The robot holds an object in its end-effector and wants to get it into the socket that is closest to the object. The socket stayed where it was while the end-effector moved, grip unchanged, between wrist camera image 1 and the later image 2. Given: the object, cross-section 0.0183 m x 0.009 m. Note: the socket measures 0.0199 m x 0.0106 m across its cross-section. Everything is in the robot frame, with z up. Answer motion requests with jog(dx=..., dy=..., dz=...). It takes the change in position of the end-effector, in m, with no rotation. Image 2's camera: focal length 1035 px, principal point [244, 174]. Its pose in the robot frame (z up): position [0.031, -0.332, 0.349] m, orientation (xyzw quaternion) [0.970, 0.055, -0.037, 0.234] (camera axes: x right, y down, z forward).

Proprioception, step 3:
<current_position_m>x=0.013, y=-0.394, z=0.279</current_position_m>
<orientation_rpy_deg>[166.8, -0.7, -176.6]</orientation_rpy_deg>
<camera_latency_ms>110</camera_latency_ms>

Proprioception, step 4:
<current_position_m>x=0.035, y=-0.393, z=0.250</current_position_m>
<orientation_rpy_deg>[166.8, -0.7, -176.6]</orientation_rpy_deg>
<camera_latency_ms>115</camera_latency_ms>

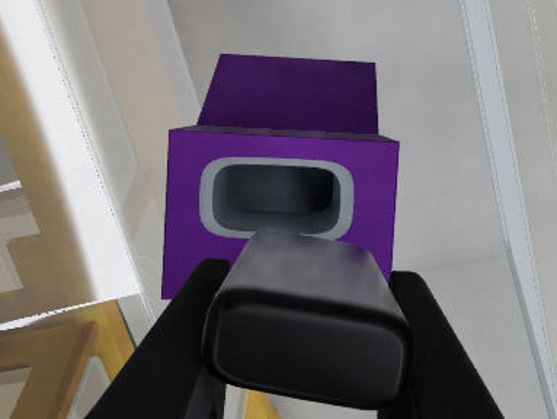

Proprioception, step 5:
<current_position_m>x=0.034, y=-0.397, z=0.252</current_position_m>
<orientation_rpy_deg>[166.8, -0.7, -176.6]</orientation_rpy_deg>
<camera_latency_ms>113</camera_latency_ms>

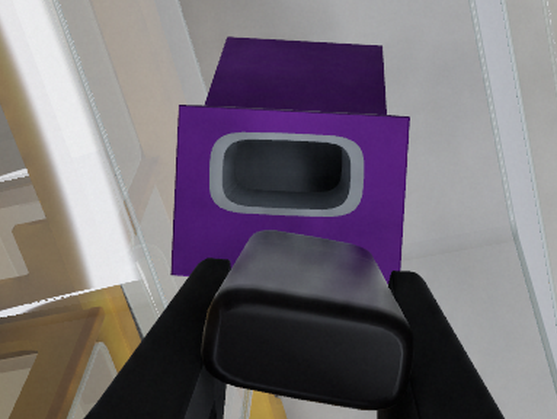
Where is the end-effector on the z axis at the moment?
0.252 m

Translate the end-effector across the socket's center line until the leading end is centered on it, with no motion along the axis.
jog(dx=-0.005, dy=0.011, dz=-0.005)

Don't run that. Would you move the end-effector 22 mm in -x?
jog(dx=-0.022, dy=0.000, dz=0.000)
